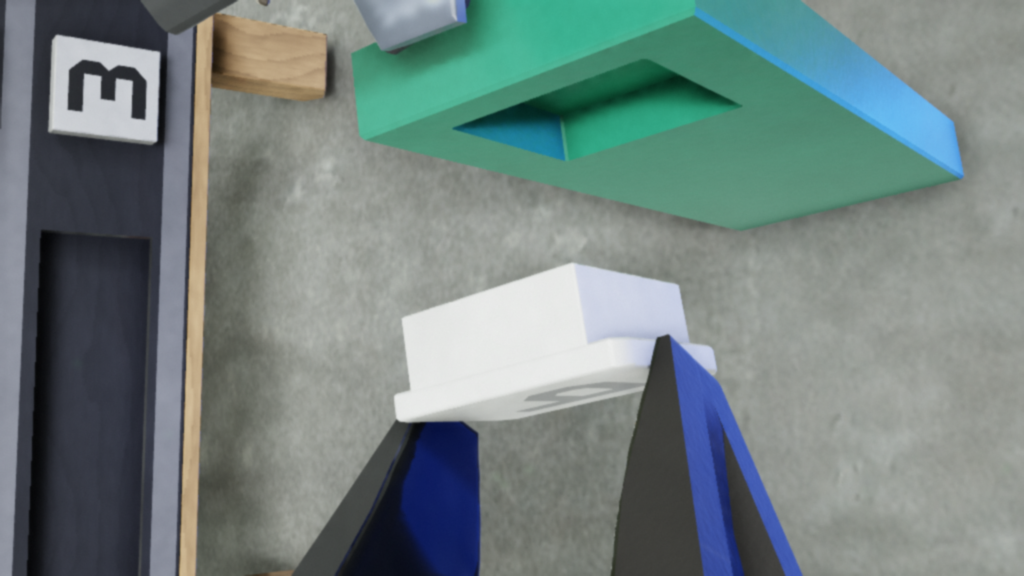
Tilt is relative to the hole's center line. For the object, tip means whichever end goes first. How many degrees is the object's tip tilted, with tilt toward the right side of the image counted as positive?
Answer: -2°
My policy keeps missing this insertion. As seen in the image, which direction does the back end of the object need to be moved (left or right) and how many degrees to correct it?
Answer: Left, 2 degrees
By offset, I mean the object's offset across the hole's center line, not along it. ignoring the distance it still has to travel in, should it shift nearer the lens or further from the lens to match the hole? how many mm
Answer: further from the lens, 7 mm
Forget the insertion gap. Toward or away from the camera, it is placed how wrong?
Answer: Too much toward the camera
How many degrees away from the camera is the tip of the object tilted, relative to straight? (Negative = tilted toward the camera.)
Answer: 4°
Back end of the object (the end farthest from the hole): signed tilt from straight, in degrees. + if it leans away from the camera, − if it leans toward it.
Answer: -4°
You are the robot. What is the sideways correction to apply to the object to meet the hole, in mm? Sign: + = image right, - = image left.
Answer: +9 mm
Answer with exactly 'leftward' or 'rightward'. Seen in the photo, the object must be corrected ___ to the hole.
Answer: rightward
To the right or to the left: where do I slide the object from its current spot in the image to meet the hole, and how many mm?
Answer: To the right, 9 mm
